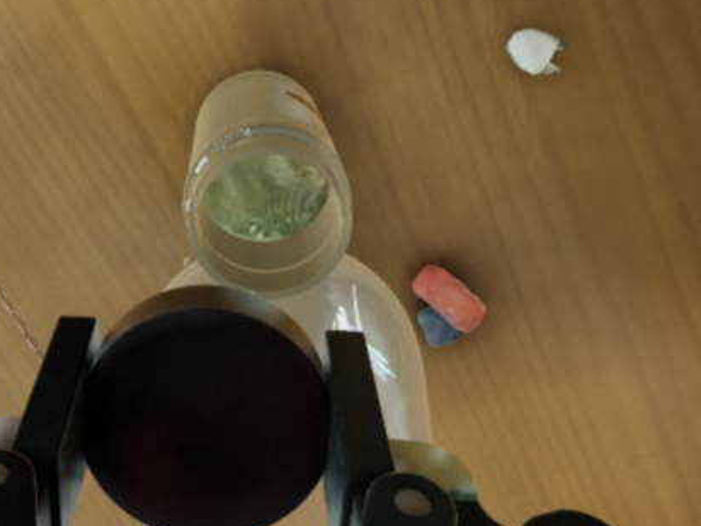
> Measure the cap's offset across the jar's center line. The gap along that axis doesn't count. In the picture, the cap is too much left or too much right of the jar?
Too much left
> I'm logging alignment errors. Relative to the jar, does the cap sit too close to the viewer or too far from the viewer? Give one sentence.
It sits too far from the viewer.
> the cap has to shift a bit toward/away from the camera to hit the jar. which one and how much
toward, 15.6 mm
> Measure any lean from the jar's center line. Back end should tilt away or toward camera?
away
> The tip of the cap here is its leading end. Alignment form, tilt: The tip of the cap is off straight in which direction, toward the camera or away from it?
The tip is off straight by 6° away from the camera.
